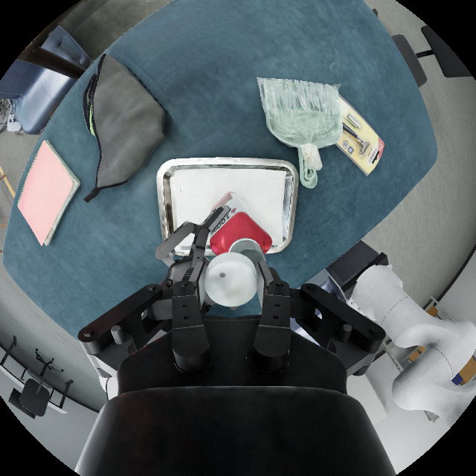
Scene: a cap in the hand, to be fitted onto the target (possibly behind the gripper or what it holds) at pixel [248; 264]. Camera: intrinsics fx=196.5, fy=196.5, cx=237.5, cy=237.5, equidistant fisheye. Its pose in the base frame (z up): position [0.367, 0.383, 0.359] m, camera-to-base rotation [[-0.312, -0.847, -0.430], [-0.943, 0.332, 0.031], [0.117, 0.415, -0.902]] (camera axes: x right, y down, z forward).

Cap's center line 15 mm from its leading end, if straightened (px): (232, 286)
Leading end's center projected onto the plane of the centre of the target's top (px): (228, 259)
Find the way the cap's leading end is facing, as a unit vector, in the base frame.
[-0.13, -0.03, -0.99]
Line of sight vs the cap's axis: 28.6°
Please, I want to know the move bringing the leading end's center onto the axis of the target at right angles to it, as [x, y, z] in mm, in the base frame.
[-12.3, -15.4, 0.0]
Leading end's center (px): (231, 274)
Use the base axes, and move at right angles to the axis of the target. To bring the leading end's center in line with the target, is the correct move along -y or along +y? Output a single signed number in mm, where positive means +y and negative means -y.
-15
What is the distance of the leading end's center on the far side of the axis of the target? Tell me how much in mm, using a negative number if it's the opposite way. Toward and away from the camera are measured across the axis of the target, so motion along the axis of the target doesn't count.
-10
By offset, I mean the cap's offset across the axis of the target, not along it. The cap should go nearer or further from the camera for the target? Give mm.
Further, 10 mm.
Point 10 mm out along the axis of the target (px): (250, 269)
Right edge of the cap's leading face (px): (255, 269)
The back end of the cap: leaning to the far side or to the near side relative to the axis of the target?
Near side
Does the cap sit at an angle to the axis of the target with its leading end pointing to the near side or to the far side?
Far side
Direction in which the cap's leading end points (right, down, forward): [-0.05, -0.31, 0.95]
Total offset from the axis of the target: 20 mm
